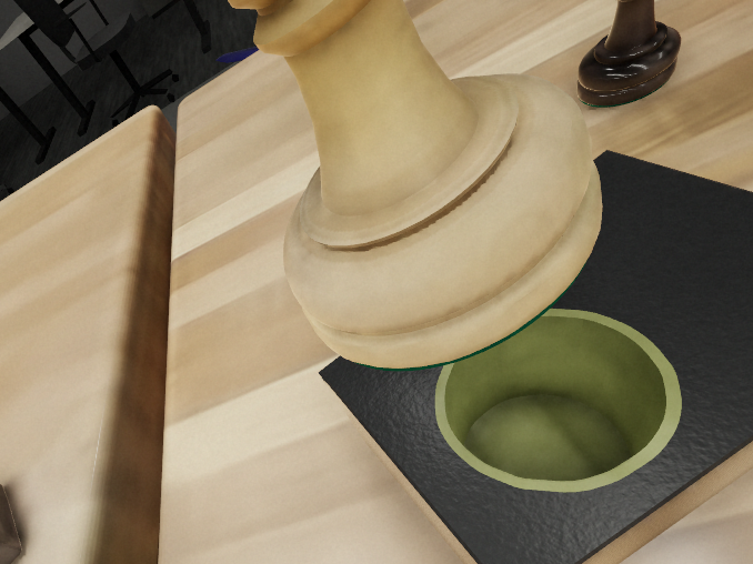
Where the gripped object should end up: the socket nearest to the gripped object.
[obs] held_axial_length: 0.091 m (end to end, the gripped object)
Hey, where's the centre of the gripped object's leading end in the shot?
(434, 259)
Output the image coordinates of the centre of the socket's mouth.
(543, 391)
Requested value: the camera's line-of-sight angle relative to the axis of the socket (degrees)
32°
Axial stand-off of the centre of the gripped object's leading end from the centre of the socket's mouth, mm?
36.6 mm
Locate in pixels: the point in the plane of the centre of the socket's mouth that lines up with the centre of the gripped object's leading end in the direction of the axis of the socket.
(470, 418)
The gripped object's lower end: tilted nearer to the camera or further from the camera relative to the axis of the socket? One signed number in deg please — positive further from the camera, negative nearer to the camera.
-1
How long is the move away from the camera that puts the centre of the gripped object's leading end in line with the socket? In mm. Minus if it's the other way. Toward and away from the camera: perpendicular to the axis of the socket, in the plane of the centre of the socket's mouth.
4.2
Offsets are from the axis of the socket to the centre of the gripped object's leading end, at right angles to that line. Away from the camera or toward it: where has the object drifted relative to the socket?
Toward it
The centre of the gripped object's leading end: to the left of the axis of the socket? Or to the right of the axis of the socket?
left
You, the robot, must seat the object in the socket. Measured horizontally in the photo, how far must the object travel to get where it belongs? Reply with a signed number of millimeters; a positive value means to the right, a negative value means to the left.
+11.8 mm
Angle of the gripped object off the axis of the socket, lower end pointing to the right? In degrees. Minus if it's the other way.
8
